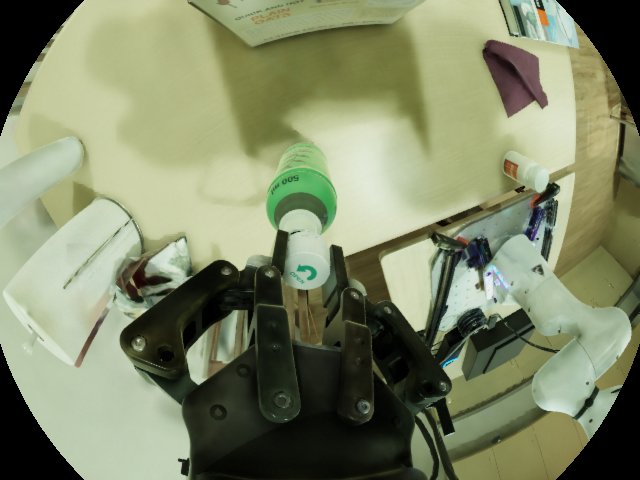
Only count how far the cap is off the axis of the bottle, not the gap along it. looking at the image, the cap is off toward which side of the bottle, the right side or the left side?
the right side

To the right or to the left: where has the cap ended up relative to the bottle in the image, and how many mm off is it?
To the right, 4.0 mm

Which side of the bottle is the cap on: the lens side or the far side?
the lens side

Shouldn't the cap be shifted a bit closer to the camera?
No

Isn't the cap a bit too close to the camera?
Yes
